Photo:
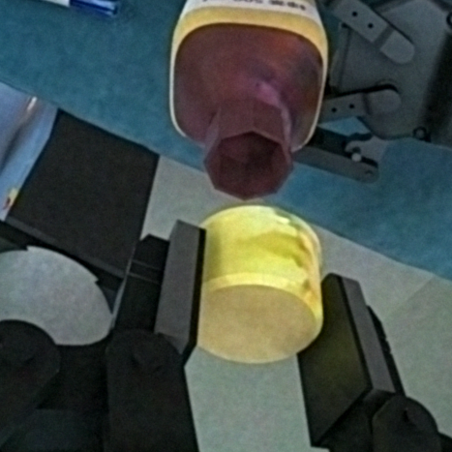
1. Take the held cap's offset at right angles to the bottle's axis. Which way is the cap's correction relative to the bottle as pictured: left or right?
Left

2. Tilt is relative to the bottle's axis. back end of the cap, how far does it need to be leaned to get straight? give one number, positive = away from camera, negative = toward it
+2°

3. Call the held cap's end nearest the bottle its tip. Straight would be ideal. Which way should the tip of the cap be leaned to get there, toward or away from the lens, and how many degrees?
Toward the lens, 2°

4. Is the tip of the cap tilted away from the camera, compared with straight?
Yes

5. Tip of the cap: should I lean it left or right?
Left.

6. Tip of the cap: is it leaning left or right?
Right.

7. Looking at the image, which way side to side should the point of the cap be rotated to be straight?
Left

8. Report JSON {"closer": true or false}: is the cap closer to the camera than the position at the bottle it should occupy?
{"closer": false}

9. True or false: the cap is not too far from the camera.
False
